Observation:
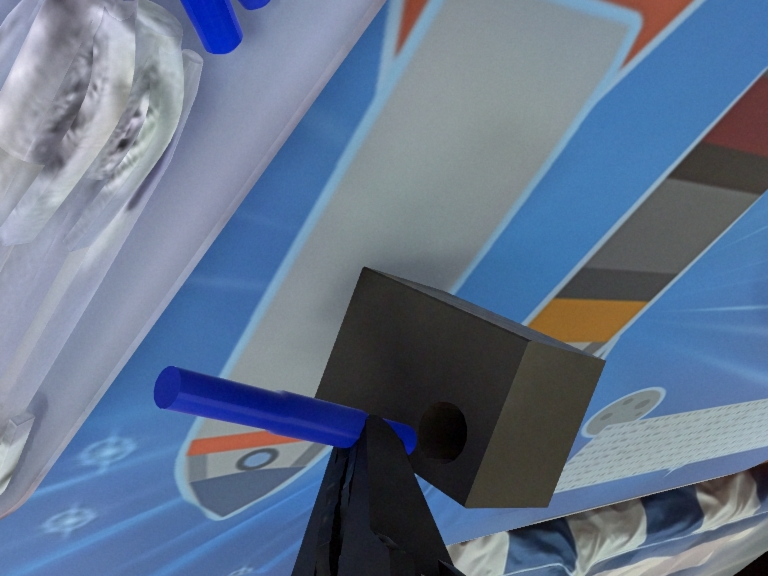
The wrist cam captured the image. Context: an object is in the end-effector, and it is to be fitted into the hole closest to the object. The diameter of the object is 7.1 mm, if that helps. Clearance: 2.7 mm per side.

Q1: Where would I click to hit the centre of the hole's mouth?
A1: (442, 432)
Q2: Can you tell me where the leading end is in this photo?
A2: (407, 441)
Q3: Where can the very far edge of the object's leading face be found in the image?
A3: (395, 440)
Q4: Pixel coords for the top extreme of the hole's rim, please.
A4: (444, 400)
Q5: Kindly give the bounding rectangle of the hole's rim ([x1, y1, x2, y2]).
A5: [418, 401, 467, 464]
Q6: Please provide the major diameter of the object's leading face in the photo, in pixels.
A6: 32
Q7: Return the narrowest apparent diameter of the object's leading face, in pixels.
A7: 24
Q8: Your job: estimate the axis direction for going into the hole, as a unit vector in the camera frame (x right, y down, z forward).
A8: [0.67, 0.19, 0.71]
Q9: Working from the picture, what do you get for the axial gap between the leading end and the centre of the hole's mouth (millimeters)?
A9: 10.3
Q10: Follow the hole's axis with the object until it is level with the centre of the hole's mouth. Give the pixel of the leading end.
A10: (440, 444)
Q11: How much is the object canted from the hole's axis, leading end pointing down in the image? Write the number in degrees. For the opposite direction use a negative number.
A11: 5
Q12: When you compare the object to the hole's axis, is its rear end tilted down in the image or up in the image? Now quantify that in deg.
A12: 5° up
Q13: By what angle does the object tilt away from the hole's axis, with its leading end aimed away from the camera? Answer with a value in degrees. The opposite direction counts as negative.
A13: 3
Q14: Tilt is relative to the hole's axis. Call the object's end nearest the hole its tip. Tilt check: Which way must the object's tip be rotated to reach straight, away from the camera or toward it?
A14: The tip must be rotated 3° toward the camera.
